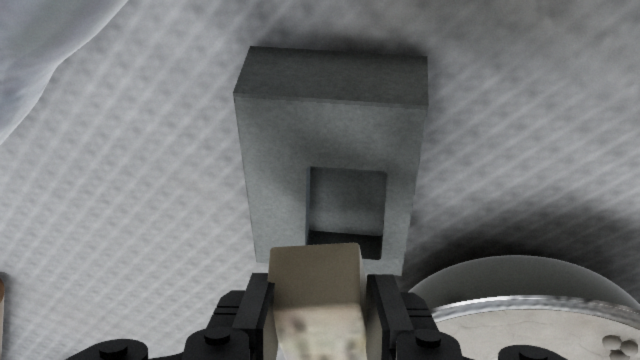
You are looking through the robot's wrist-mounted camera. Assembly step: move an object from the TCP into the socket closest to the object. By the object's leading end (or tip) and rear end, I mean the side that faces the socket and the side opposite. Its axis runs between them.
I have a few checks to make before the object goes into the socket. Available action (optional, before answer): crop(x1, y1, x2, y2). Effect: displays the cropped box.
crop(200, 20, 540, 360)
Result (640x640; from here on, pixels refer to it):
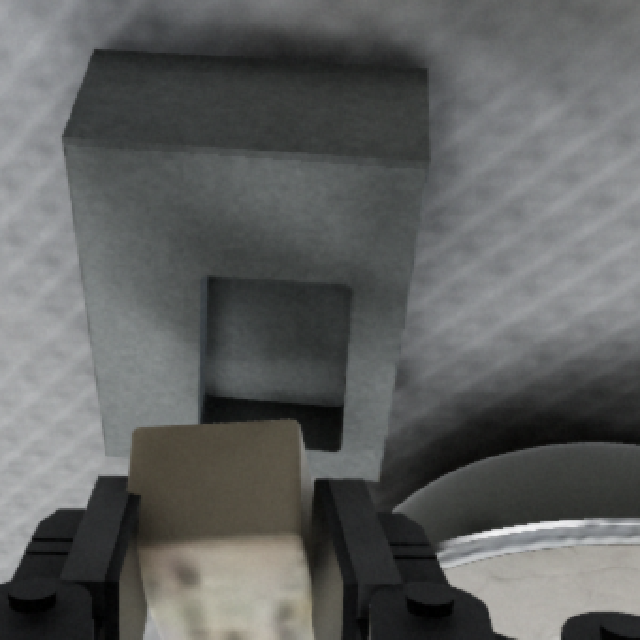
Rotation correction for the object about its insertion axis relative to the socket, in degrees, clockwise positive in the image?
+7
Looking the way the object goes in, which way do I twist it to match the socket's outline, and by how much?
Clockwise, 7°
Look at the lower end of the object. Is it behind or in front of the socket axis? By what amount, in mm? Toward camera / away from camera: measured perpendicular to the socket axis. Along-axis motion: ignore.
2.7 mm in front
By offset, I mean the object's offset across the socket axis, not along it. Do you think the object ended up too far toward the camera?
Yes
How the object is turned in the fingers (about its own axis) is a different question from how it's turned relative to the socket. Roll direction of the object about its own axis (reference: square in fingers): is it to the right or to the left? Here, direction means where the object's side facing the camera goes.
left
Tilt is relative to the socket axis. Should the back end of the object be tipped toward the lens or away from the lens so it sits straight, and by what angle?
Toward the lens, 7°
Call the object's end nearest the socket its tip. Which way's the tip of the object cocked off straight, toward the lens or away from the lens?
Toward
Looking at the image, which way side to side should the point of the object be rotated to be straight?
Right
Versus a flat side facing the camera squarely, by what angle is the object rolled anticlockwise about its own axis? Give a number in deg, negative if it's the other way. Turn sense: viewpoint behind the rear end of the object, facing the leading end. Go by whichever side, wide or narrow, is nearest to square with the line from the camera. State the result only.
8
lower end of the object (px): (231, 491)
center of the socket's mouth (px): (271, 369)
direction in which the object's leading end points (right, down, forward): [0.02, -0.80, 0.60]
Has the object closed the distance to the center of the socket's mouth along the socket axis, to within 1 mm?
no
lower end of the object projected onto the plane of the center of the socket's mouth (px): (249, 356)
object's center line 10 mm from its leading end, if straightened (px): (223, 548)
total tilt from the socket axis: 9°
